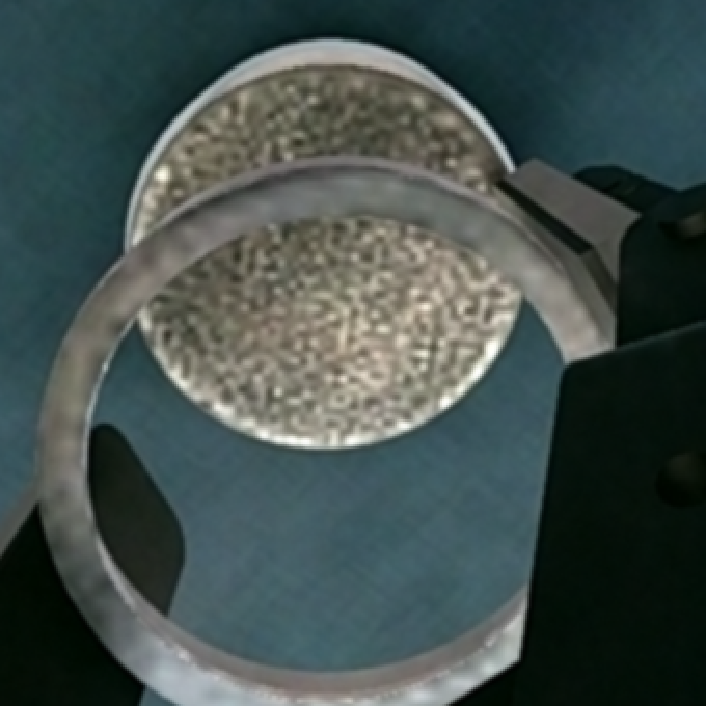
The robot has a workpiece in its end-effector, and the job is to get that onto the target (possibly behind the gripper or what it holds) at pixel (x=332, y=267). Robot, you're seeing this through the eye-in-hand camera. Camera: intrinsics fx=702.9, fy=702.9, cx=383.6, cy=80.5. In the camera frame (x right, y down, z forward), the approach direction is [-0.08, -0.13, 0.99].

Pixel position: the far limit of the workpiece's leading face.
(346, 679)
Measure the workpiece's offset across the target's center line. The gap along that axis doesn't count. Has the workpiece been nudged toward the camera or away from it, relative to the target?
Away from it
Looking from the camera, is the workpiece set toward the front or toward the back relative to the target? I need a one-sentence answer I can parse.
It is set toward the back.
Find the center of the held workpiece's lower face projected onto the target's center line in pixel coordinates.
(333, 328)
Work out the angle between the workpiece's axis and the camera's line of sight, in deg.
29 deg
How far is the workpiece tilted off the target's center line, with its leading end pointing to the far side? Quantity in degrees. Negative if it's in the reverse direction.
+5
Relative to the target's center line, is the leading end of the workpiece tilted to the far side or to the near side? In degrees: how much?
Far side, 5 deg
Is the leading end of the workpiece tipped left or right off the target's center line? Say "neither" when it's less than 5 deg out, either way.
neither
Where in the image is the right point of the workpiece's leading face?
(603, 407)
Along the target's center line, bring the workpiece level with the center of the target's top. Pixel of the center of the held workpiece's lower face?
(336, 345)
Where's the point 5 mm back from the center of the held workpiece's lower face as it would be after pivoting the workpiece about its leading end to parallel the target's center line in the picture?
(340, 450)
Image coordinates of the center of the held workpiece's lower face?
(339, 422)
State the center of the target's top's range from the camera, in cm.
10.1 cm
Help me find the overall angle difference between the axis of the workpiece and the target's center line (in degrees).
5 deg
